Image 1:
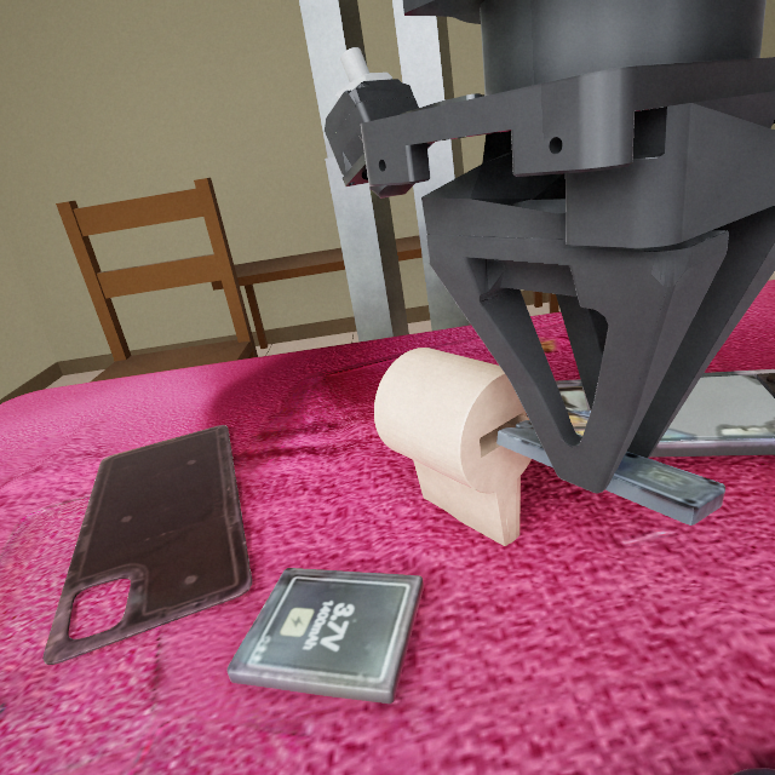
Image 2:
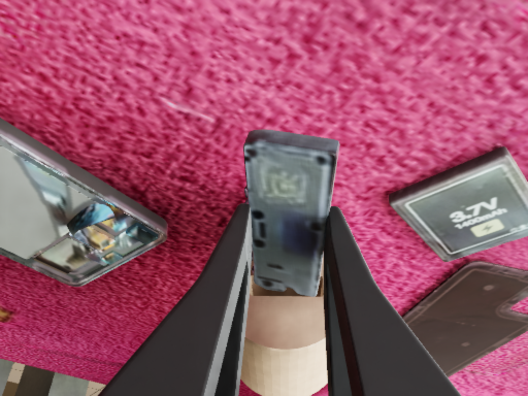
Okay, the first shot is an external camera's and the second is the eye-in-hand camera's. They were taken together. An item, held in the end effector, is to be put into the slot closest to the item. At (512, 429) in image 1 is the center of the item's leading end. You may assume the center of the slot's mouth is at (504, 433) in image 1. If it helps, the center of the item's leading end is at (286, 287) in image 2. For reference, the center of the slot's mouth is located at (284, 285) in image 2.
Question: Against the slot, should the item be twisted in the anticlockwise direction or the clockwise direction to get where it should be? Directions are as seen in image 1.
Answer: anticlockwise
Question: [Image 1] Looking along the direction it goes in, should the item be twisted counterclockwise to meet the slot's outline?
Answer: Yes.
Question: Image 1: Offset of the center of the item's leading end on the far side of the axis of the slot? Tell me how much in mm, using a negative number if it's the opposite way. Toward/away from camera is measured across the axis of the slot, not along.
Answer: -2
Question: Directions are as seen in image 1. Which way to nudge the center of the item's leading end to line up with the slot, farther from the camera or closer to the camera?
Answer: farther
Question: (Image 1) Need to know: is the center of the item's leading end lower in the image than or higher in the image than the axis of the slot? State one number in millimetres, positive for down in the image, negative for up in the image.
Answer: -2
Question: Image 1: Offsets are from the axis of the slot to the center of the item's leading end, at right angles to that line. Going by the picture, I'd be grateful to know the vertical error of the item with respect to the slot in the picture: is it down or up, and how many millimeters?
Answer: Up, 2 mm
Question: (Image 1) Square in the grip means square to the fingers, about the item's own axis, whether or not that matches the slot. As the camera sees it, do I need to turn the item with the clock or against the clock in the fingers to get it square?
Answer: against
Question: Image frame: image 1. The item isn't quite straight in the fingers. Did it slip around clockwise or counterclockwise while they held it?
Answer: It slipped around clockwise, 11 degrees.
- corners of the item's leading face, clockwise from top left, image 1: (495, 428), (530, 418), (529, 430), (494, 441)
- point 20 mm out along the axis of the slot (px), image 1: (552, 450)
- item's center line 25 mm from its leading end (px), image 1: (575, 453)
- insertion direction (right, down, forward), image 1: [-0.62, -0.22, 0.75]
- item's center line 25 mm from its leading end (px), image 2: (286, 243)
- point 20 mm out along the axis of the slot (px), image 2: (284, 253)
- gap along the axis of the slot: 4 mm
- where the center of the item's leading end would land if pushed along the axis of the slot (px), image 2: (286, 293)
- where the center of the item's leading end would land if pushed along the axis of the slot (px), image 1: (503, 426)
